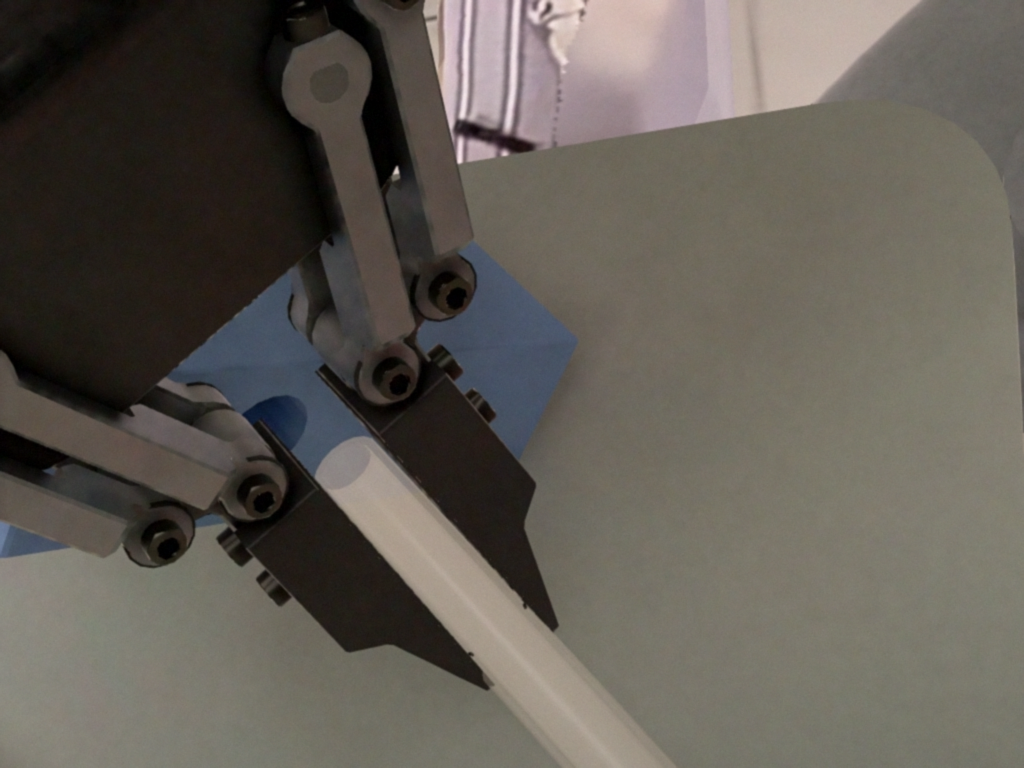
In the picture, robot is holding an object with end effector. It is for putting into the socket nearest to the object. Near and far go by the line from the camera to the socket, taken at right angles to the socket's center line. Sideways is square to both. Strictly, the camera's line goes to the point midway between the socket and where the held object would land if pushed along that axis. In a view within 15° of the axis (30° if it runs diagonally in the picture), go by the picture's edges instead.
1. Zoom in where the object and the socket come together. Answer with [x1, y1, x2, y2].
[40, 240, 510, 710]
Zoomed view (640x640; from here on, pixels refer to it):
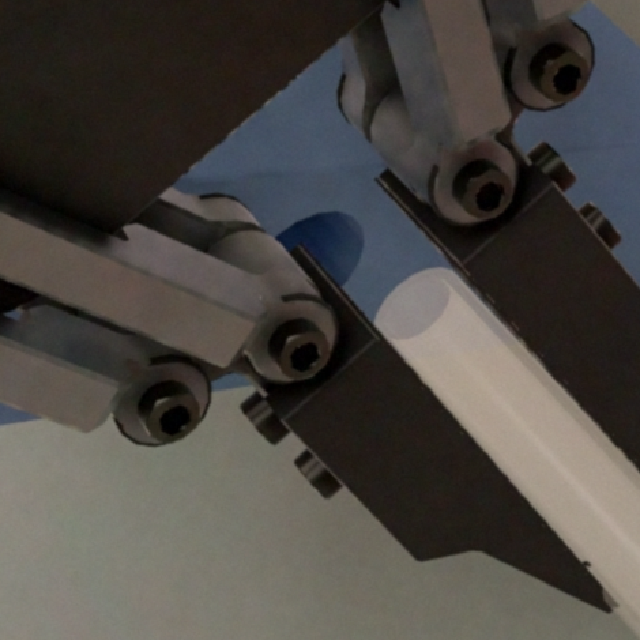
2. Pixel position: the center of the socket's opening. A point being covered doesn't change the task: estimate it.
(305, 266)
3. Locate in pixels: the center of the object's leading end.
(417, 308)
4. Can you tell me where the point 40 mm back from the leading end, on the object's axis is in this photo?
(608, 520)
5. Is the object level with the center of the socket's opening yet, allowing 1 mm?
No
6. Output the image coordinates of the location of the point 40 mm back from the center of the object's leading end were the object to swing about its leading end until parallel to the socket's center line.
(608, 524)
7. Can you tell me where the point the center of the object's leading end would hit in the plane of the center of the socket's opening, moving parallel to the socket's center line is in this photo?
(352, 235)
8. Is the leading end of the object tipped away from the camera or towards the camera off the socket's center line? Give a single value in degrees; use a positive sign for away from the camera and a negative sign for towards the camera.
1
